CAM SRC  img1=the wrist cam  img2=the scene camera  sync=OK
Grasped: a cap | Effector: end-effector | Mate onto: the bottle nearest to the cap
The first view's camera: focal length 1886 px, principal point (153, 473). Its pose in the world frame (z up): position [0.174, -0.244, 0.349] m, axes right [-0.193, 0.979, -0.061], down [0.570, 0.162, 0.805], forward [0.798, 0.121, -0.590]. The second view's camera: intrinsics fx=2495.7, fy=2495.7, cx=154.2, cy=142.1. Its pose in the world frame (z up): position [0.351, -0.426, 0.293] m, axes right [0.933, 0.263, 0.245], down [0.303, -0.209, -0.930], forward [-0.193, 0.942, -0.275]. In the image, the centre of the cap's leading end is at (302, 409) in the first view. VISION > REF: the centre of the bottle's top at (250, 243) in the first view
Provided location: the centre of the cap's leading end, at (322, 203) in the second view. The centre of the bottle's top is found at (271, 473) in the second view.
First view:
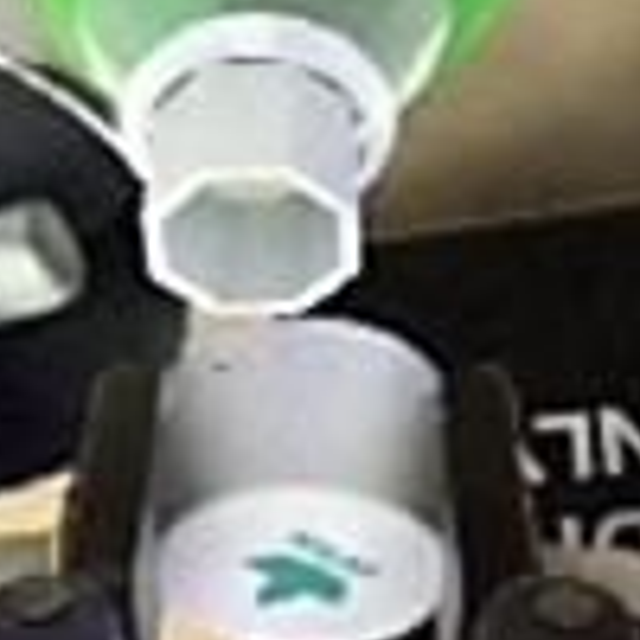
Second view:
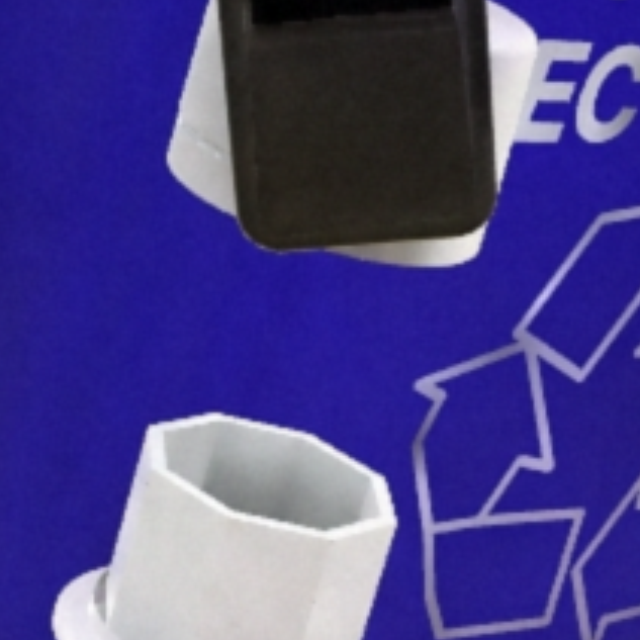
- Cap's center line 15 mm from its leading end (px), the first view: (300, 530)
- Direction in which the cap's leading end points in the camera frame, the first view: [0.05, -0.81, 0.58]
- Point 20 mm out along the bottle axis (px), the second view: (328, 275)
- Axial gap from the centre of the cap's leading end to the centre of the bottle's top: 24.7 mm
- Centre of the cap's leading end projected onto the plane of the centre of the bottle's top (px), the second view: (253, 443)
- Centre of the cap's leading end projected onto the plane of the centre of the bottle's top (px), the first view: (305, 234)
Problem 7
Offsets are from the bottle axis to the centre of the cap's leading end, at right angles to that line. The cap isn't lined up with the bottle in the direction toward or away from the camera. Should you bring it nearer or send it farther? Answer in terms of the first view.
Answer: Farther
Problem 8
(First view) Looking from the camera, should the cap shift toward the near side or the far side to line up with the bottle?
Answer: Far side
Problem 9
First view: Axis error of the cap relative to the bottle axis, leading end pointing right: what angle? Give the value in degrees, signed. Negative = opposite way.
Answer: 0
